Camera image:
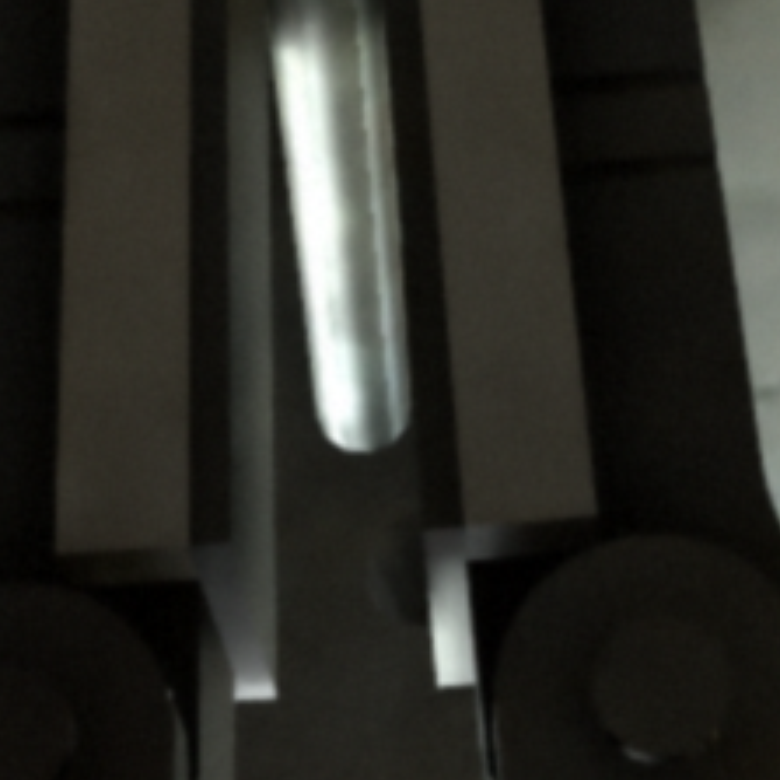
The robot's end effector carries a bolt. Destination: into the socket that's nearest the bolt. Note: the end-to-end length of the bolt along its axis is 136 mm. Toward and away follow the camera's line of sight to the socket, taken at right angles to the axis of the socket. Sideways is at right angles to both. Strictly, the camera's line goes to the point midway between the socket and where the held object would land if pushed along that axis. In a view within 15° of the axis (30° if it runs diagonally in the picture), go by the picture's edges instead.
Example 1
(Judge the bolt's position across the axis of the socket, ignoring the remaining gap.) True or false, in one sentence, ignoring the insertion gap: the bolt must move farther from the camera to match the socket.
False, it must not move farther from the camera.
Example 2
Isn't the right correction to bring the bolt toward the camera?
Yes
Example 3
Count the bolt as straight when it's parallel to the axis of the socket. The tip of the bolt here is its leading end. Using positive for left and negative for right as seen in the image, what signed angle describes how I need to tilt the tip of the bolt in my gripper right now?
-9°
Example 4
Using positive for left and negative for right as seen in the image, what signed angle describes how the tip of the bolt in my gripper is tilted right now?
9°
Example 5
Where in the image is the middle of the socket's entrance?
(426, 566)
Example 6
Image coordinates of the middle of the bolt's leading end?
(364, 410)
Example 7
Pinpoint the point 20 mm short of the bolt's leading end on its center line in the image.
(346, 236)
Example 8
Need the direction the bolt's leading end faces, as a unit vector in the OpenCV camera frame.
[0.01, 0.64, 0.77]
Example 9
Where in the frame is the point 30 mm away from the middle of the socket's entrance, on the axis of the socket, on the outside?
(331, 354)
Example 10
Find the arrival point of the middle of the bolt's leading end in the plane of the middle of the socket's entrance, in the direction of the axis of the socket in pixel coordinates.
(423, 545)
